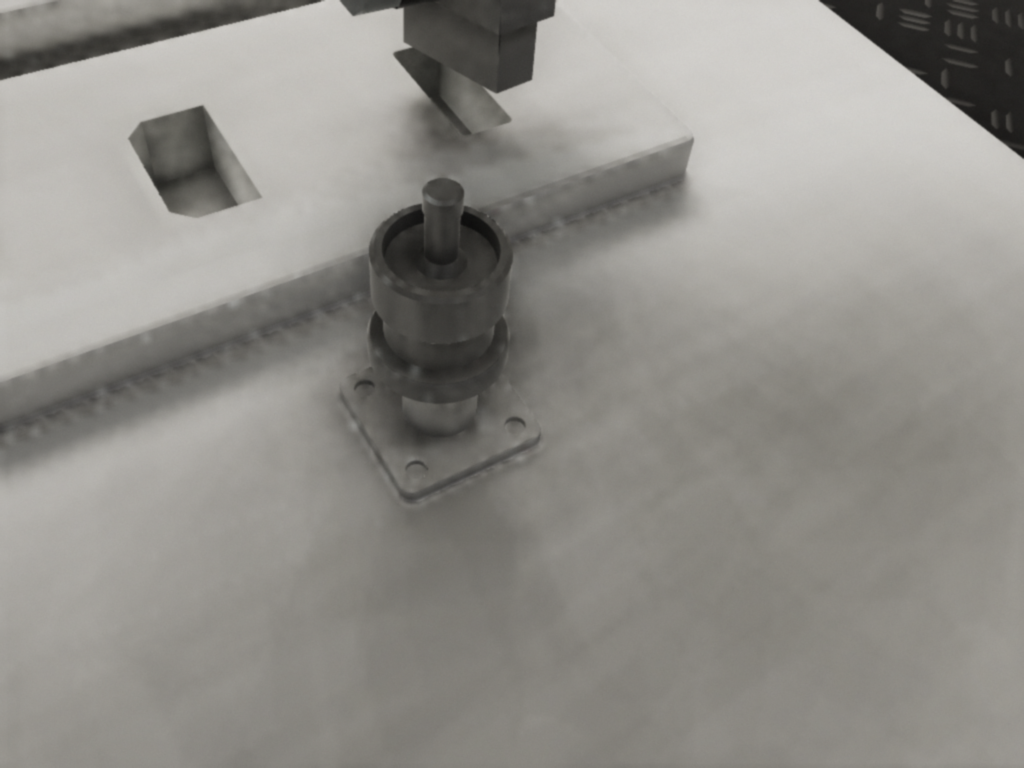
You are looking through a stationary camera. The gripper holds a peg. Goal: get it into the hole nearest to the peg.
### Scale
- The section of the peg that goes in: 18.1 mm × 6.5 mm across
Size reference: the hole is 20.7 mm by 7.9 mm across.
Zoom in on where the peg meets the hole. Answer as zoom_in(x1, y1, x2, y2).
zoom_in(280, 0, 600, 320)
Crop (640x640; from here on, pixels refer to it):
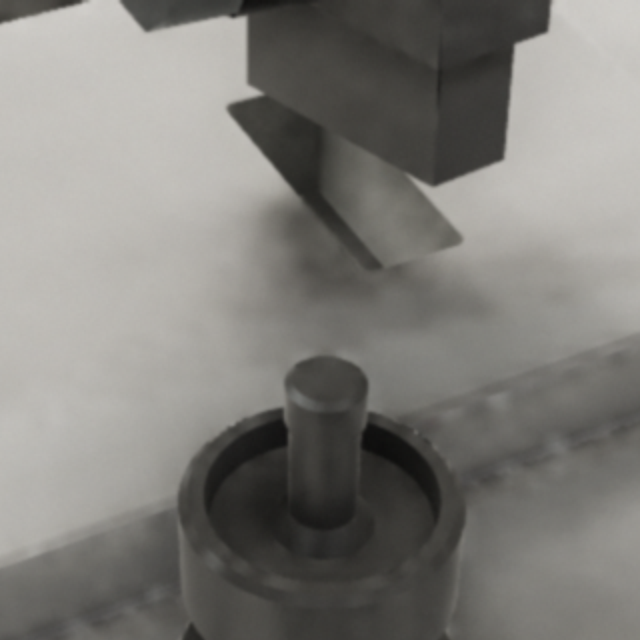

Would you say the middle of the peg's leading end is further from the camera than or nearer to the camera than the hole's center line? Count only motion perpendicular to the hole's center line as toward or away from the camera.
nearer

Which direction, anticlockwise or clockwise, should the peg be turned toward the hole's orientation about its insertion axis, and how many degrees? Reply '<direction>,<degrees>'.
clockwise,12.6

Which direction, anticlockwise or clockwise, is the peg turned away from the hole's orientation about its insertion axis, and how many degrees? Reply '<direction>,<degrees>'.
anticlockwise,12.6

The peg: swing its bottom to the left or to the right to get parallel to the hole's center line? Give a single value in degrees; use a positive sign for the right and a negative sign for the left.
-0.3

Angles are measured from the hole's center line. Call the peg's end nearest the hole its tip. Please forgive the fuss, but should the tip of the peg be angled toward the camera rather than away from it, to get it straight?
No

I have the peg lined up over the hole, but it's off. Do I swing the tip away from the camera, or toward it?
Away from the camera.
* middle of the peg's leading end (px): (373, 120)
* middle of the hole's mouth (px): (342, 171)
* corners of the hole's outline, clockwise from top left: (223, 104), (321, 78), (467, 240), (364, 273)
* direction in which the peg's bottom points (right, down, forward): [-0.07, 0.73, 0.68]
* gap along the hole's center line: 6.9 mm
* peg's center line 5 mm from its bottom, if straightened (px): (376, 52)
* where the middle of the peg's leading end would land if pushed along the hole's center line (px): (368, 208)
